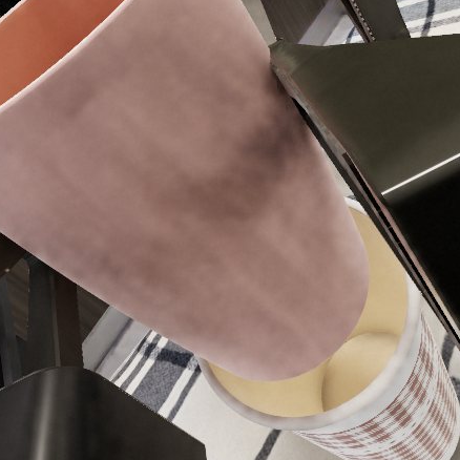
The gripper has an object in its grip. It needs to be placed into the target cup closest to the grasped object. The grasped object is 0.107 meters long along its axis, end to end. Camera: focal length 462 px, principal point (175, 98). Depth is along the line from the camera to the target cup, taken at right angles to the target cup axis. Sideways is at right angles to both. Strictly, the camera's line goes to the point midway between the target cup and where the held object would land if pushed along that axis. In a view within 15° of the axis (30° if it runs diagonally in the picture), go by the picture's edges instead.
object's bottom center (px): (275, 280)
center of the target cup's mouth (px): (289, 289)
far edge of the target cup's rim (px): (235, 228)
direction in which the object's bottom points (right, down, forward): [0.56, 0.69, 0.47]
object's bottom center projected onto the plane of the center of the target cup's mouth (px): (281, 286)
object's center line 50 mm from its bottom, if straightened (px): (190, 183)
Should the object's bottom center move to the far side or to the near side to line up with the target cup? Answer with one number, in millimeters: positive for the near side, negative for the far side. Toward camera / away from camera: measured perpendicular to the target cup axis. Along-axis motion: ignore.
2.8
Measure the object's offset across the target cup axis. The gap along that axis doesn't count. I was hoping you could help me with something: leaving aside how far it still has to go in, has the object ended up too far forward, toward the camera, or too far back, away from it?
back
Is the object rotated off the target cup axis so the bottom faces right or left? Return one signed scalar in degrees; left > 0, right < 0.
0
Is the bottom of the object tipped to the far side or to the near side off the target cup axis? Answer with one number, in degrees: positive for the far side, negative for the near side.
0
